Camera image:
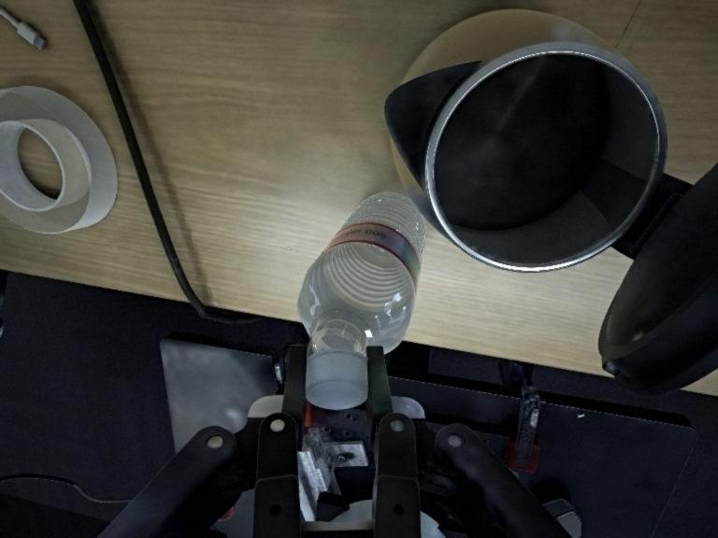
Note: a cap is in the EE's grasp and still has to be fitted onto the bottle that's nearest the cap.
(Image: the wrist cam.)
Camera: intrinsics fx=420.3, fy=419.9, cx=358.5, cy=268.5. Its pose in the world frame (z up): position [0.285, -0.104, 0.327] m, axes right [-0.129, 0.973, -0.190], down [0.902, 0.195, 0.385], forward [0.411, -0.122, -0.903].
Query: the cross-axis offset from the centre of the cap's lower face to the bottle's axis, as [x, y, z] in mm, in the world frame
[0.2, -3.6, 0.0]

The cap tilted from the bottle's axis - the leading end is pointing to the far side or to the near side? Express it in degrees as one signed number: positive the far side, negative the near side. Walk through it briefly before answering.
Leading end at [337, 368]
10 mm back along its center line: [337, 389]
If it were straight, that would be at [331, 383]
The difference has a component of 5.4 px to the far side
At about 1.97 px/mm, that's 5.4 / 1.97 = 2.7 mm
Its tail end leans asin(2.7 / 10) = 16° that way, so its leading end points to the near side
=> -16

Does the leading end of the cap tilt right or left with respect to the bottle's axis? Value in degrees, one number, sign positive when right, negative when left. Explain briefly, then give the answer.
Leading end at [337, 368]
10 mm back along its center line: [337, 389]
If it were straight, that would be at [331, 383]
The difference has a component of 7.9 px right
At about 2.52 px/mm, that's 7.9 / 2.52 = 3.1 mm
Its tail end leans asin(3.1 / 10) = 18° that way, so its leading end points left
=> -18

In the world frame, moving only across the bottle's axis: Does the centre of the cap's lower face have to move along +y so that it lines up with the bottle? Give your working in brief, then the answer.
Move right ≈ -3.5 mm, along [0.21, 0.98, 0.00]
Move to the far side ≈ 0.9 mm, along [0.98, -0.21, 0.00]
y: -3.5 × 0.98 + 0.9 × -0.21 = -3.6 mm
=> no

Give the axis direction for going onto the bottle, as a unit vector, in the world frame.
[0.00, 0.00, -1.00]

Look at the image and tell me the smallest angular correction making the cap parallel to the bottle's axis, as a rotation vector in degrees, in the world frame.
[15, -20, 0]

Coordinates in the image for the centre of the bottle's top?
[334, 352]

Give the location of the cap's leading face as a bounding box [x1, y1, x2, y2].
[302, 348, 371, 386]

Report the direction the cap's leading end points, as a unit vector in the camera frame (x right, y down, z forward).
[-0.03, -0.70, 0.72]

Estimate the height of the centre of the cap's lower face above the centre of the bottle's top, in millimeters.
10.3

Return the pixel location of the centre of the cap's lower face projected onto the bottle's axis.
[328, 366]

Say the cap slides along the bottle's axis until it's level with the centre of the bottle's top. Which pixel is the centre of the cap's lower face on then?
[342, 354]

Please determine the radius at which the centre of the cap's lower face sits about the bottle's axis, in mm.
3.6

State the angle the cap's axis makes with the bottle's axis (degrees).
25
